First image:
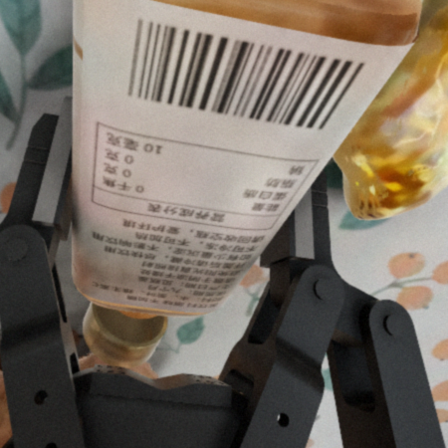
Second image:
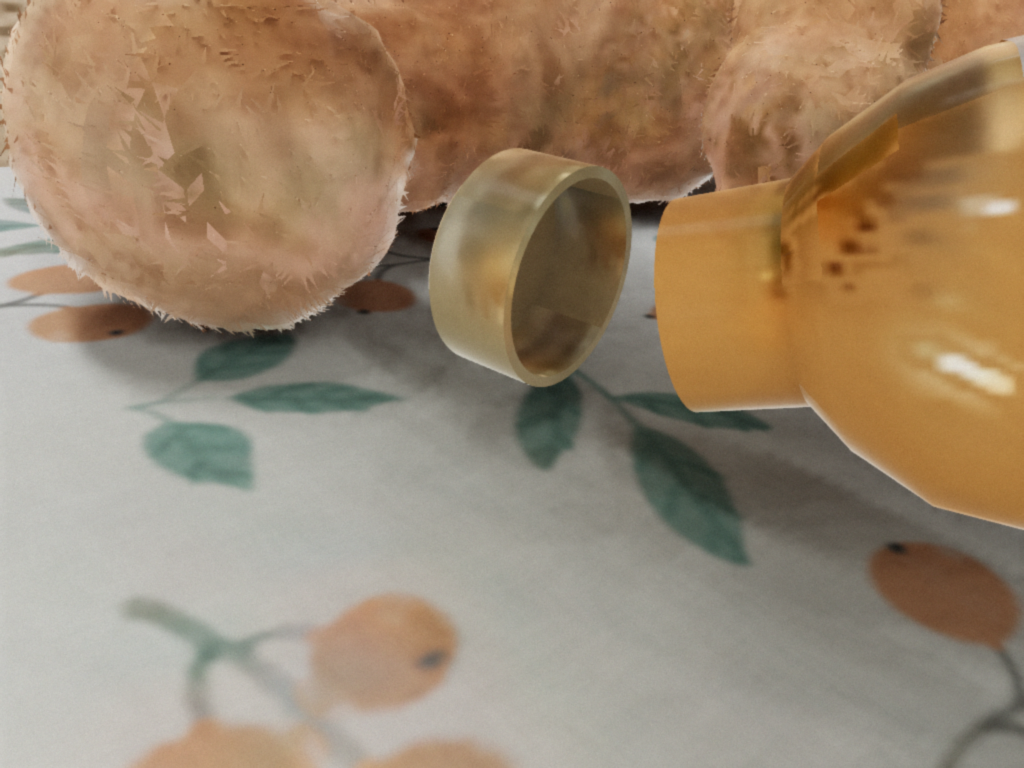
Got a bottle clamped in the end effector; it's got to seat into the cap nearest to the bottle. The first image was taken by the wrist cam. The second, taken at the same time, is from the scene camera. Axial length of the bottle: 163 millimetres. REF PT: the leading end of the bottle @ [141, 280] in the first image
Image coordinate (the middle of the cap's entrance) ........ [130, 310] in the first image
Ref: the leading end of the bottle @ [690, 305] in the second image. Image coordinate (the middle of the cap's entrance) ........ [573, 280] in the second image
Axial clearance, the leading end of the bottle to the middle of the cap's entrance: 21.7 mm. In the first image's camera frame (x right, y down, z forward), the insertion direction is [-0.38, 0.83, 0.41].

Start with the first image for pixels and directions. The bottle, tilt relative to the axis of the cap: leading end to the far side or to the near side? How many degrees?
far side, 23°
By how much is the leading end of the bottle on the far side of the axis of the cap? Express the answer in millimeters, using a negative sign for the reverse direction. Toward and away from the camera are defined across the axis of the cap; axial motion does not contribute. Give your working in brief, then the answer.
The first image: leading end at [141, 280], cap at [130, 310]
The second image: leading end at [690, 305], cap at [573, 280]
Let g be the gap along the axis, d the offset away from the first image's camera, and s the offset to the right in the first image
s ≈ -1.7 mm
In the first image it looks 13.5 mm out along the axis: 0.69 g + 0.73 d = 13.5
In the second image it looks -2.0 mm across the axis (down is positive): 1.0 d + 0.07 s = -2.0
Solving: g = 21.6 mm, d = -1.9 mm
Answer: -1.9
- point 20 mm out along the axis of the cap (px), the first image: [144, 282]
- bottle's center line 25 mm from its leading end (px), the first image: [149, 256]
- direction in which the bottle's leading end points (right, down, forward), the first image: [-0.18, 0.67, 0.72]
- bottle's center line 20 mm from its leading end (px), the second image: [818, 291]
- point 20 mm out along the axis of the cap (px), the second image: [674, 313]
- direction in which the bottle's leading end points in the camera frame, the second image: [-0.87, 0.06, 0.49]
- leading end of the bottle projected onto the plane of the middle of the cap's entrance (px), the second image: [580, 271]
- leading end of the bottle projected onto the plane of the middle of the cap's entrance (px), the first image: [126, 311]
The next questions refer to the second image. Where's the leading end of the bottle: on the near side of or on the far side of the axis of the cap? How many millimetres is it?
far side, 1.5 mm
